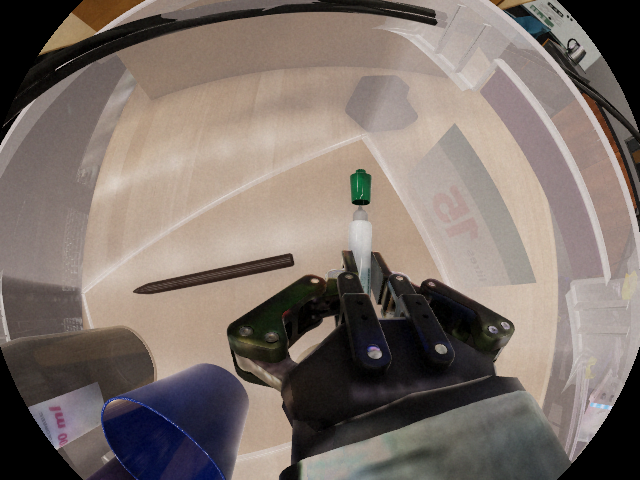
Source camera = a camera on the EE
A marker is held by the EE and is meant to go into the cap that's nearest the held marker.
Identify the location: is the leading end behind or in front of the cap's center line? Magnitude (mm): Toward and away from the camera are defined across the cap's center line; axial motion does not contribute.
Unclear from this view: probably between 6.0 mm in front and 4.0 mm behind. I'd look again from closer, or from another side.

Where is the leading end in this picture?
(360, 205)

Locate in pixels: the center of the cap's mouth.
(360, 202)

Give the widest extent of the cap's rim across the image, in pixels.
18 px

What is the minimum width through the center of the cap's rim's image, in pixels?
6 px

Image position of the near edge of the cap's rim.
(360, 199)

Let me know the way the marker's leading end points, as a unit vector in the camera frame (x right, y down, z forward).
[0.06, -0.97, 0.25]

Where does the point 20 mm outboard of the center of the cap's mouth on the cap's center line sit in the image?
(360, 227)

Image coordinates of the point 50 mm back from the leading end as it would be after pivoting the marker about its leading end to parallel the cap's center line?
(359, 269)

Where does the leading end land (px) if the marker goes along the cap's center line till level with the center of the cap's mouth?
(360, 203)

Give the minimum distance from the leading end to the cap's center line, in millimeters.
2.3 mm
